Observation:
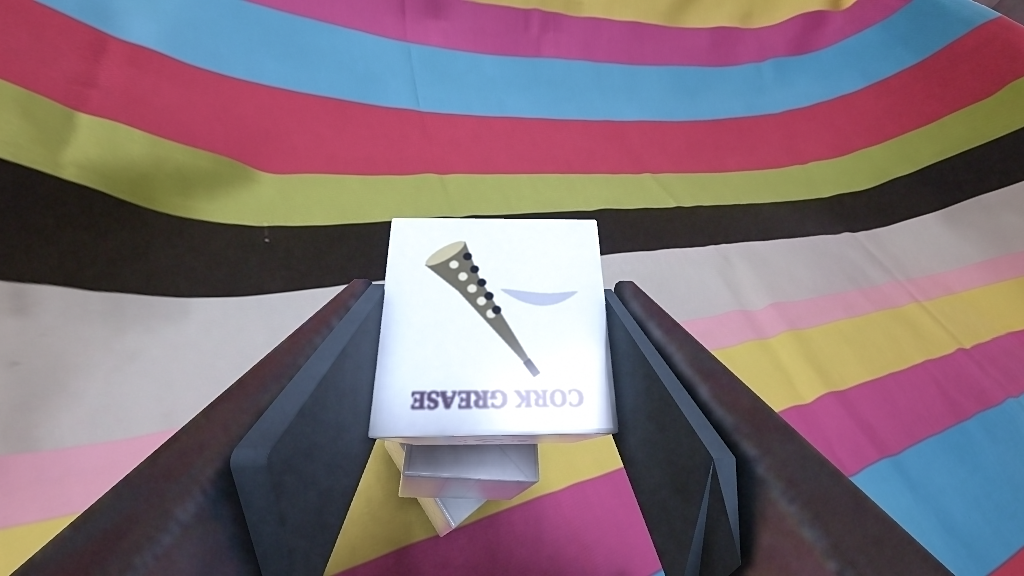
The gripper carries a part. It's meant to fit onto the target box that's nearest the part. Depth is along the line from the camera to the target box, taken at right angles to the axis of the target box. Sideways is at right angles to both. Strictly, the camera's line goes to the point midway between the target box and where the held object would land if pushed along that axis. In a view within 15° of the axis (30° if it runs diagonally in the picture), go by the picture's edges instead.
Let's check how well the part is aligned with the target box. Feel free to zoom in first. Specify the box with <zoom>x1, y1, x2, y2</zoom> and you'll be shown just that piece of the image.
<zoom>300, 190, 640, 530</zoom>
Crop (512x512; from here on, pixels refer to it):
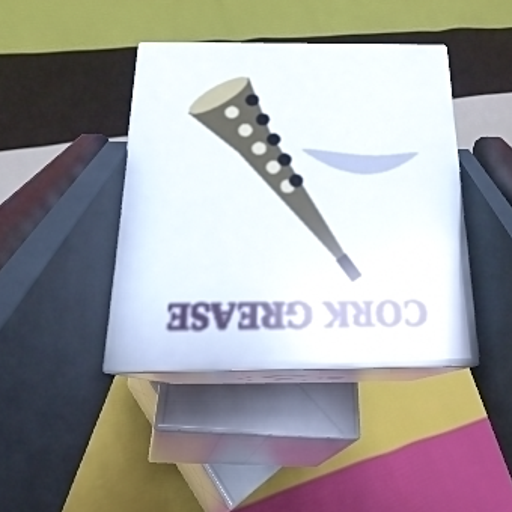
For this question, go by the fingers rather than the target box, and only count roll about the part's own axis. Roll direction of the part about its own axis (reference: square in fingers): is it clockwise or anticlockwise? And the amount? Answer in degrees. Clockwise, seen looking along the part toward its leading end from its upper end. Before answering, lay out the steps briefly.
Across its leading end, its midline runs from [179, 262] to [405, 261]
Square in the fingers, that would run from [179, 262] to [405, 261]
So it's rolled about 0°
=> 0 degrees
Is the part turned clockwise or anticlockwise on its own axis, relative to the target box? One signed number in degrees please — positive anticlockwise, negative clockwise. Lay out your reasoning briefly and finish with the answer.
Across its leading end, its midline runs from [179, 262] to [405, 261]
Matched to the target box, that would run from [180, 258] to [405, 265]
So it's rolled about 2° anticlockwise
=> 2
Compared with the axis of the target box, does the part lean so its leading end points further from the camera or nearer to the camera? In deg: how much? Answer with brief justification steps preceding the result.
Leading end at [293, 262]
30 mm back along its center line: [293, 209]
If it were straight, that would be at [344, 167]
The difference has a component of 54.1 px nearer to the camera
At about 6.13 px/mm, that's 54.1 / 6.13 = 8.8 mm
Its upper end leans asin(8.8 / 30) = 17° that way, so its leading end points further from the camera
=> Further, 17 degrees
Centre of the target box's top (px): [266, 319]
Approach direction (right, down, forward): [-0.26, 0.57, 0.78]
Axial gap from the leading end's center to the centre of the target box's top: 27.7 mm
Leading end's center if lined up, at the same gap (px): [297, 262]
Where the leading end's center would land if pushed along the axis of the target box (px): [263, 318]
